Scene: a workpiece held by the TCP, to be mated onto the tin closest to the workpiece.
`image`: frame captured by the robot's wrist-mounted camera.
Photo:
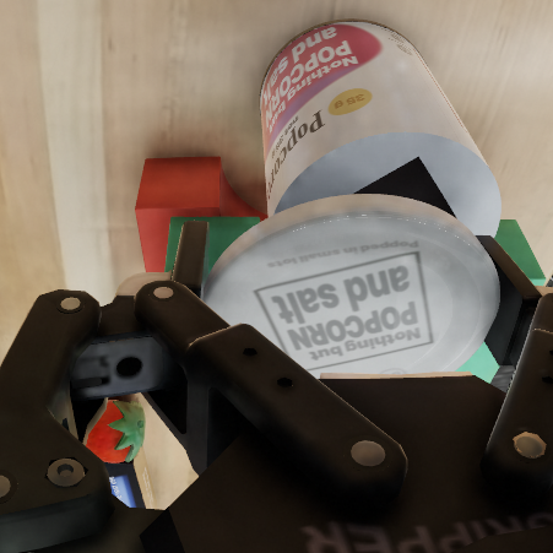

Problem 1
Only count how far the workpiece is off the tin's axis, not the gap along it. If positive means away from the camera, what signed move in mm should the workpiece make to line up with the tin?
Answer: +6.4 mm

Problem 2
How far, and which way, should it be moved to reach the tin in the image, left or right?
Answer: 16.4 mm right
